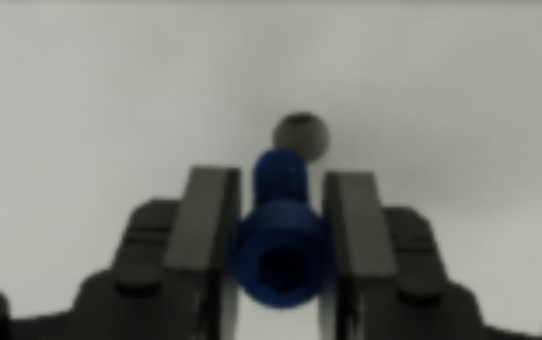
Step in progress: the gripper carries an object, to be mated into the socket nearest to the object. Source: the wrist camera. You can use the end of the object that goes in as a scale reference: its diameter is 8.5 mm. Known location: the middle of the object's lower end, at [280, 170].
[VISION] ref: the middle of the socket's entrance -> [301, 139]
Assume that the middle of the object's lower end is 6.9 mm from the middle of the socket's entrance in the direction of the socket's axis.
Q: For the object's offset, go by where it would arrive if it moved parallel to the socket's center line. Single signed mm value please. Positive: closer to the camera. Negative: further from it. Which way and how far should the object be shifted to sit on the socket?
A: 1
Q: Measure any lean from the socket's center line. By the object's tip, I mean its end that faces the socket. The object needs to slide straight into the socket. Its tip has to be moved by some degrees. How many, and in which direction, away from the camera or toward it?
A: 3 degrees, toward the camera.
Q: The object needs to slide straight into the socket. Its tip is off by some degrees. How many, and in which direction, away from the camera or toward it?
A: 3 degrees, away from the camera.
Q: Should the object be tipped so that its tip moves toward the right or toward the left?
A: Its tip should move toward the left.
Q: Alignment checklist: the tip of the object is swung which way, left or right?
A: right
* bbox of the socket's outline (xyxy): [273, 113, 330, 164]
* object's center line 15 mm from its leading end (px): [281, 218]
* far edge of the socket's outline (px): [305, 164]
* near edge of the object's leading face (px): [276, 146]
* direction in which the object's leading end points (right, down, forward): [-0.03, -0.52, 0.85]
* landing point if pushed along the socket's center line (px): [277, 149]
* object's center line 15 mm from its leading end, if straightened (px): [287, 222]
